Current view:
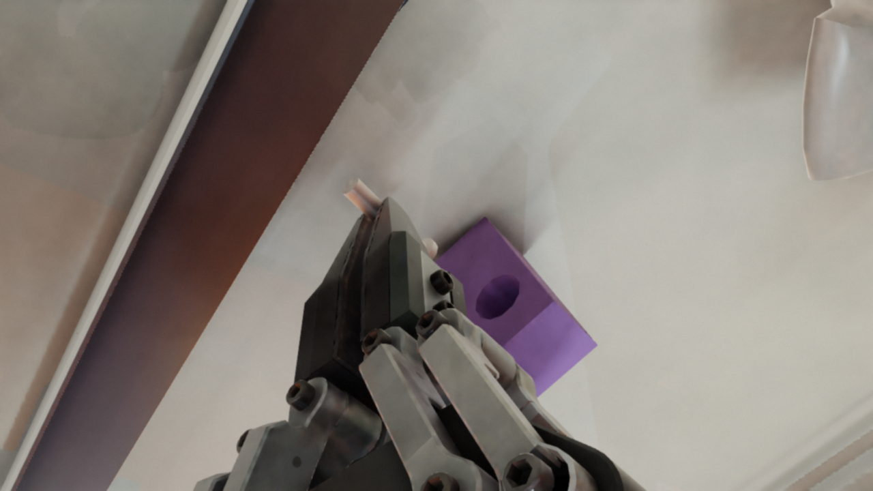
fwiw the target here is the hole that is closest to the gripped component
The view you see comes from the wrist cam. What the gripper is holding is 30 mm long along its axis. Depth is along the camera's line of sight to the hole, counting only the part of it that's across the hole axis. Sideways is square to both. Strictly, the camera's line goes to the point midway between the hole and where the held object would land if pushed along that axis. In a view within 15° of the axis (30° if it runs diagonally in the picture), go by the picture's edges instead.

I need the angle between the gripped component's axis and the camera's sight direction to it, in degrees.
61

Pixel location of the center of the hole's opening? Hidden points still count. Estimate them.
(497, 296)

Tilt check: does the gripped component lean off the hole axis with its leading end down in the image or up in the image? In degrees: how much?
1 degree down

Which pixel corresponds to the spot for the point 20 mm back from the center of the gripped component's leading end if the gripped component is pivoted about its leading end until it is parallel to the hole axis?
(376, 212)

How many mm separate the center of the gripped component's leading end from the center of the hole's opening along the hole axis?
26.8 mm

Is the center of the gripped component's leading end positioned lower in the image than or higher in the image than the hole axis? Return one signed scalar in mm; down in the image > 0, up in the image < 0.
6.0

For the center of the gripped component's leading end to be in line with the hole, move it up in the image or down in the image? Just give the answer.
up

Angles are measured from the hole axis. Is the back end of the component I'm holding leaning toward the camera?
No.

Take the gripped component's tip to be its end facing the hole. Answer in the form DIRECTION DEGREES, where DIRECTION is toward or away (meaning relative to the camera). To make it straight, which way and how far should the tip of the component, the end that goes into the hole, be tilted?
away 3

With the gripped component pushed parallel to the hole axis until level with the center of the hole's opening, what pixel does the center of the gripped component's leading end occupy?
(480, 308)

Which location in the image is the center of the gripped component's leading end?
(423, 256)

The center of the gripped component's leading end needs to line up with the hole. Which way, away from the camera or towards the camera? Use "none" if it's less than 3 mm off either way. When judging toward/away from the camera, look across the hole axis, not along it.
none

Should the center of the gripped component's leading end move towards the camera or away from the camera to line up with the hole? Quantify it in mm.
2.1 mm towards
